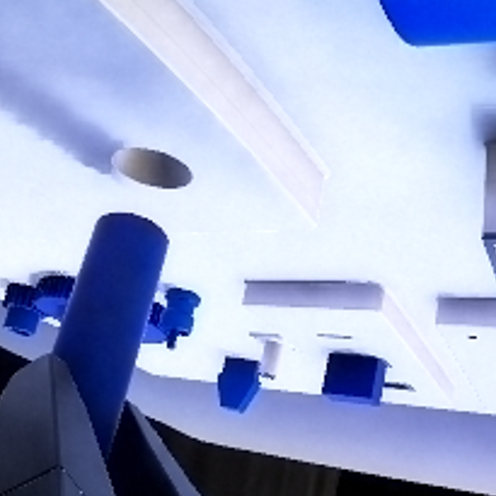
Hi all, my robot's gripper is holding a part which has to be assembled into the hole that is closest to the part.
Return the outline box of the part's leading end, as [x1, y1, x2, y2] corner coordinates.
[95, 210, 169, 254]
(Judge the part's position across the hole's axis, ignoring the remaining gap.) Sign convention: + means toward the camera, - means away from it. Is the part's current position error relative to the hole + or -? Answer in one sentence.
The error is -.
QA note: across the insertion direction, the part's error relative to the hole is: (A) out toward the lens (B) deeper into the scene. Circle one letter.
B
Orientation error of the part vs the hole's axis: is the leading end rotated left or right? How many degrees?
right, 2°
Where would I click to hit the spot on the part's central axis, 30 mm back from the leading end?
x=91, y=364
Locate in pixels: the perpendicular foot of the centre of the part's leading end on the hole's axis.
x=137, y=224
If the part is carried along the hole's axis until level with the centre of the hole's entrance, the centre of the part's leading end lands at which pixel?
x=146, y=179
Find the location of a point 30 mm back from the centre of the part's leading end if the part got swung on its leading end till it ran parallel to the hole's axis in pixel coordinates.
x=94, y=372
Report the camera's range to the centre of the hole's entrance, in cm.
14.2 cm
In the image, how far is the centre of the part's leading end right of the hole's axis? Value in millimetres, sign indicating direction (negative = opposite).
-1
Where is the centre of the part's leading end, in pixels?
x=132, y=233
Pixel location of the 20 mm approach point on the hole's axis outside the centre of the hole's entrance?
x=128, y=258
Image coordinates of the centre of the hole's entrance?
x=151, y=169
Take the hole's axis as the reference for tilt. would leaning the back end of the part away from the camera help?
yes
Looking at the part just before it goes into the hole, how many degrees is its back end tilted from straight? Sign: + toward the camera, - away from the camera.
+11°
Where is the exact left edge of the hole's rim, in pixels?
x=111, y=159
